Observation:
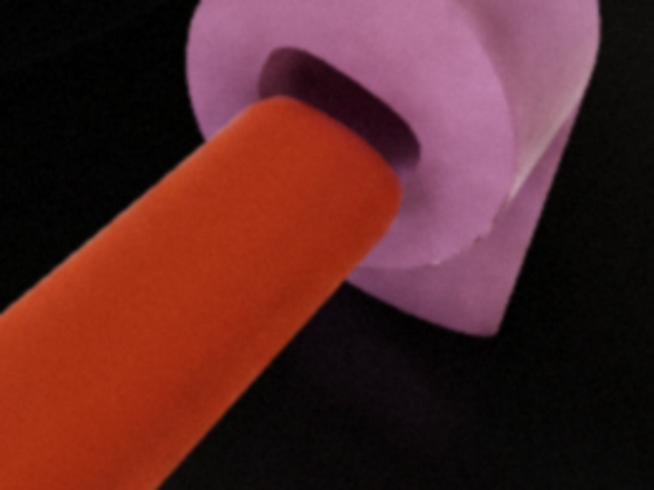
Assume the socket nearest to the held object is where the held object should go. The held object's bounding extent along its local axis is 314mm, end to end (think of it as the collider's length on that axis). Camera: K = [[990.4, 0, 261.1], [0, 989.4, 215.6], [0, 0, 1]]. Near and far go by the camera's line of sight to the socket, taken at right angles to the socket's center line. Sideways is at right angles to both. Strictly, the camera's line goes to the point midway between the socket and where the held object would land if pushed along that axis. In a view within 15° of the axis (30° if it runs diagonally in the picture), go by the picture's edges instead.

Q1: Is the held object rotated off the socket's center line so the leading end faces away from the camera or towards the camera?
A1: away

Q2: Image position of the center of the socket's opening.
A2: [336, 119]

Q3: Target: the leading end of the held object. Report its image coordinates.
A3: [342, 146]

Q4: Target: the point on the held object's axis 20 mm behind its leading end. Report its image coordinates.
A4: [228, 256]

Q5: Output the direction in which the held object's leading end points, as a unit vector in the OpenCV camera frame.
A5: [0.50, -0.48, 0.72]

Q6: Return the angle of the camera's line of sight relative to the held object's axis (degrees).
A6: 37.9 deg

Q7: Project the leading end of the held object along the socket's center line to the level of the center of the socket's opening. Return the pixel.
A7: [356, 131]

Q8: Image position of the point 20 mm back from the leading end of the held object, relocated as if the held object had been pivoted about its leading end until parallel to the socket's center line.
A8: [224, 270]
